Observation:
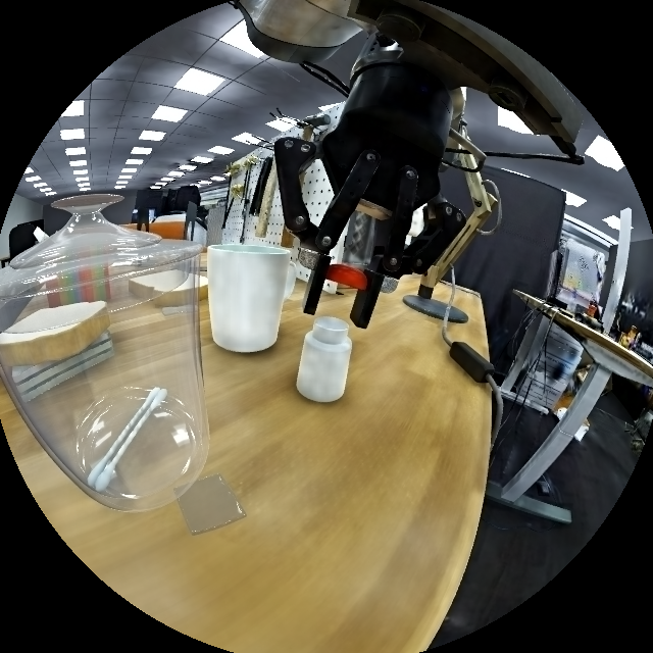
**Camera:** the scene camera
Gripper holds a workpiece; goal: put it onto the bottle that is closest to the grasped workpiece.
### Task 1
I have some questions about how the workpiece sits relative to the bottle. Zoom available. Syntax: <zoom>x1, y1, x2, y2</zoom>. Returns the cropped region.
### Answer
<zoom>280, 240, 390, 350</zoom>
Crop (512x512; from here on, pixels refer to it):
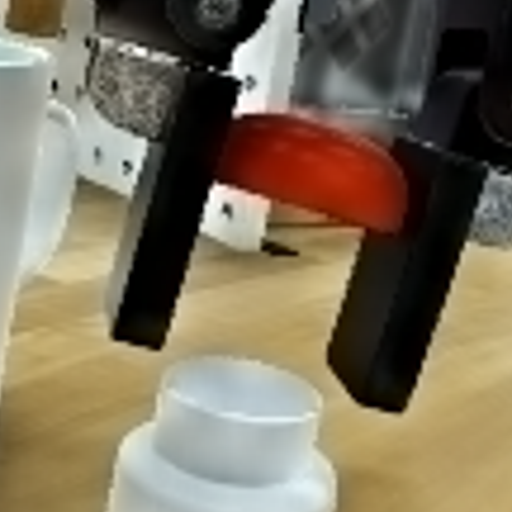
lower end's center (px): (296, 206)
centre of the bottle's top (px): (243, 384)
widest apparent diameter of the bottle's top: 162 px
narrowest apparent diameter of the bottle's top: 57 px
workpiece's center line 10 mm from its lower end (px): (316, 138)
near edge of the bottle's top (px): (237, 415)
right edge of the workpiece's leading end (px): (397, 236)
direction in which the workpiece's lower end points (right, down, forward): [-0.28, 0.94, 0.20]
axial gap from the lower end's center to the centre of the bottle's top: 22 mm
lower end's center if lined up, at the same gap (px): (272, 223)
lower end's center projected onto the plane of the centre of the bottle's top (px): (269, 354)
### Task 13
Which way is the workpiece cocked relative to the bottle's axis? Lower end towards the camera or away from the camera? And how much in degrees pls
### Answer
towards, 10°
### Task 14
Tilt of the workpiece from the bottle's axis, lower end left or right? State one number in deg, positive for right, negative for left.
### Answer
-6
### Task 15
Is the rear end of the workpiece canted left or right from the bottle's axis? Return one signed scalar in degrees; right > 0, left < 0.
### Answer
6
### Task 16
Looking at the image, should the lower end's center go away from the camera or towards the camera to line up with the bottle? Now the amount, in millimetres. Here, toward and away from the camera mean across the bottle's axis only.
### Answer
towards, 15 mm
